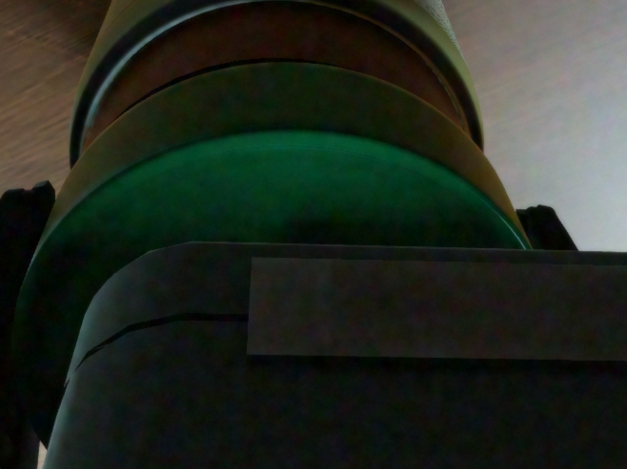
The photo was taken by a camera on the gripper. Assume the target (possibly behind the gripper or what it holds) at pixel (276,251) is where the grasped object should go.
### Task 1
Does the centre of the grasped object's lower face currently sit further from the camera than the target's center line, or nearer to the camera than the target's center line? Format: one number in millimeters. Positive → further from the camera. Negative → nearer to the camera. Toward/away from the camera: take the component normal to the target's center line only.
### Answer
3.5

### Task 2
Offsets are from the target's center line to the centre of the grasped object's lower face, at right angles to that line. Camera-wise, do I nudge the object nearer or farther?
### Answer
nearer

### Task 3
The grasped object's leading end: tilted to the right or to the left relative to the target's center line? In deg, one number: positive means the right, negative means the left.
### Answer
-1

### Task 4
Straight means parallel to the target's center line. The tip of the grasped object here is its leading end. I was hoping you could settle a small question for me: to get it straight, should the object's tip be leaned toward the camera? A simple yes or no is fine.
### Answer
Yes

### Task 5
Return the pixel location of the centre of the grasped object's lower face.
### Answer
(282, 286)

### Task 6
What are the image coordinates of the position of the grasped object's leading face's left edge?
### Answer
(45, 289)

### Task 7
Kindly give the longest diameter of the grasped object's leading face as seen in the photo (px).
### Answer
476 px

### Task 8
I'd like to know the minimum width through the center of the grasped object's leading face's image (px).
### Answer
395 px

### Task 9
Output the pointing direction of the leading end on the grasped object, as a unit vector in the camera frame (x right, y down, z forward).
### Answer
[-0.02, -0.56, 0.83]

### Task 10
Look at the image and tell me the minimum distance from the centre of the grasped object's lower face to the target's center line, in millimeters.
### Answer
3.6 mm
